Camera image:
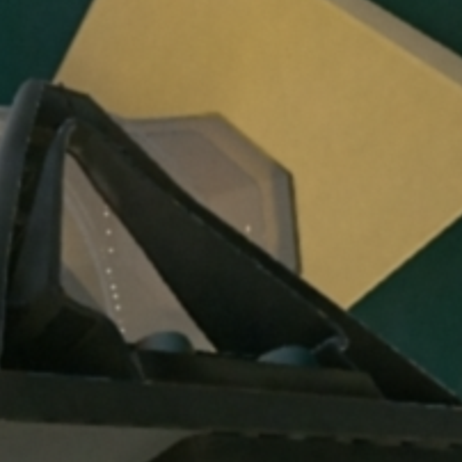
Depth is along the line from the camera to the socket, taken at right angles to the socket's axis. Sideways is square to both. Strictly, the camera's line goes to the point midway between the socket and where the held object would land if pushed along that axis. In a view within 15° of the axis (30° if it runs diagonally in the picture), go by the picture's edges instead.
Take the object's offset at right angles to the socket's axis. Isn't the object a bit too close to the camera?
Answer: Yes
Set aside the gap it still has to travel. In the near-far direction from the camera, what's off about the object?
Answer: It's too near the camera.
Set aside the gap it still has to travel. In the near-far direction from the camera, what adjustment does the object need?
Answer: Move it farther from the camera.
